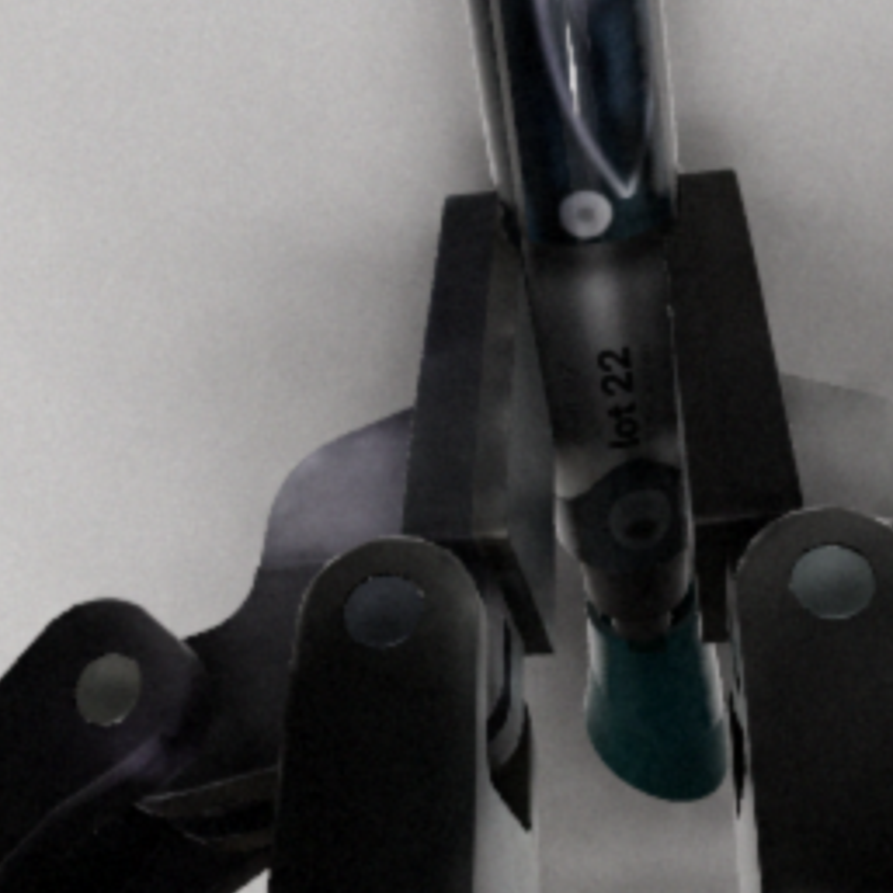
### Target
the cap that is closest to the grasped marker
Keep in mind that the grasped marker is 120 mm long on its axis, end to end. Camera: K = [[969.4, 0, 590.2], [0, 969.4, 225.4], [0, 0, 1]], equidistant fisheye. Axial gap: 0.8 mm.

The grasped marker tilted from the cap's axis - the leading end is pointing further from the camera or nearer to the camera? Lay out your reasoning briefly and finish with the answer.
If it were straight, the grasped marker would be seen about 42° from end-on
It's seen about 37° from end-on
Its back end leans 42 - 37 = 5° nearer to the camera, so its leading end points further from the camera
Answer: further
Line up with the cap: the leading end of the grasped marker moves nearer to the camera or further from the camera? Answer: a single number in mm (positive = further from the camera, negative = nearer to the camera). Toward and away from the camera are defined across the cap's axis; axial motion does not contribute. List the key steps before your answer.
Leading end at [651, 646], cap at [645, 598]
Gap along the axis ≈ 0.8 mm
Pushed straight in, it lands at [652, 650]
Its miss has a component of 52.2 px nearer to the camera
Scale that way ≈ 5.38 px/mm
Offset = 52.2 / 5.38 = 9.7 mm
Answer: 9.7
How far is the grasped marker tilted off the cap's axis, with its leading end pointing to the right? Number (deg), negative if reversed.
-1
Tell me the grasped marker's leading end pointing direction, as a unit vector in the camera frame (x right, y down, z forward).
[0.11, 0.88, 0.46]
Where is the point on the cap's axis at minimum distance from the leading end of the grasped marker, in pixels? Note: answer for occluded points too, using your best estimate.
[644, 594]
